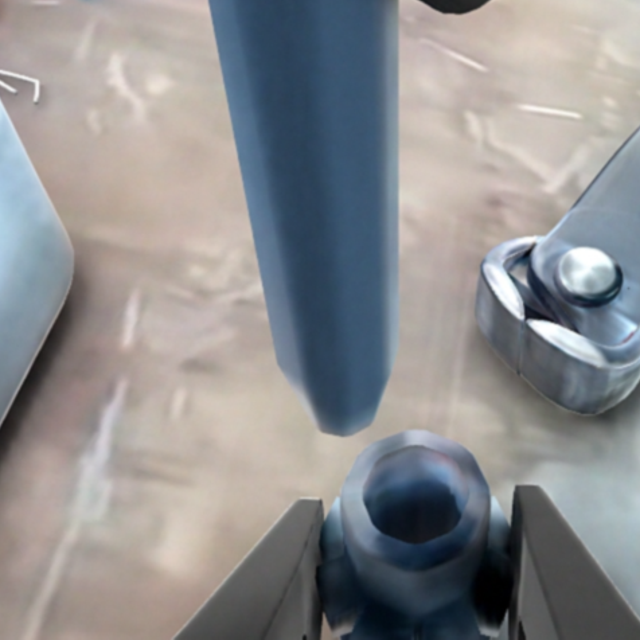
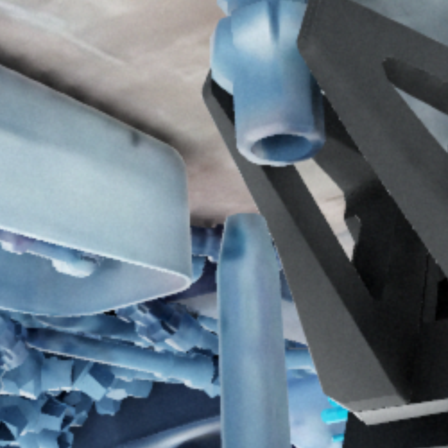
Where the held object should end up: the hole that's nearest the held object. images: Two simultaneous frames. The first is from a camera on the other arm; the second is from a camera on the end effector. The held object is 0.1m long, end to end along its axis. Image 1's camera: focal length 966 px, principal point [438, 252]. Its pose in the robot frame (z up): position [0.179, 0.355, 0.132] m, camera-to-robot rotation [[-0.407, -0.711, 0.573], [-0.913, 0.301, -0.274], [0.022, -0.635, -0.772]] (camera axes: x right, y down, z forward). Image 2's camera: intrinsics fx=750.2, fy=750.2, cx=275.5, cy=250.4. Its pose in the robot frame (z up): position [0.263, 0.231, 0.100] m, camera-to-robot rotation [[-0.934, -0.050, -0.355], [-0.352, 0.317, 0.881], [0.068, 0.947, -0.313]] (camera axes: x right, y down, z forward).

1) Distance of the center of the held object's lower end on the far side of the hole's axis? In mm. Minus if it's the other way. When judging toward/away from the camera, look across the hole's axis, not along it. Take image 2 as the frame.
3
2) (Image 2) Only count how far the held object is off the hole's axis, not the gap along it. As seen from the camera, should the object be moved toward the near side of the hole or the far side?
near
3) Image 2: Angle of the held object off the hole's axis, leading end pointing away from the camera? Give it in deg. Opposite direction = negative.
1
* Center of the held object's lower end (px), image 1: [342, 404]
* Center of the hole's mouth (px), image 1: [415, 493]
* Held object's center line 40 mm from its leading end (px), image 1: [309, 57]
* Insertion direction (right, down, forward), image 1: [-0.02, 0.63, 0.77]
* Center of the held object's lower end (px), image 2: [244, 219]
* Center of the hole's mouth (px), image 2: [281, 147]
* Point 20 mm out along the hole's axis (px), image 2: [290, 259]
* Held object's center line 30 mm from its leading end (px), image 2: [254, 398]
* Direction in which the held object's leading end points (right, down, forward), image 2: [-0.06, -0.94, 0.32]
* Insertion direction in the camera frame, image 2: [-0.07, -0.95, 0.31]
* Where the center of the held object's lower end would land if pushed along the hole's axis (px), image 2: [241, 157]
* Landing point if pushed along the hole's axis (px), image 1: [349, 463]
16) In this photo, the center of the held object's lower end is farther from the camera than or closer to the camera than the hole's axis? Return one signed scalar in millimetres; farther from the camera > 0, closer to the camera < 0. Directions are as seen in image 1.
4
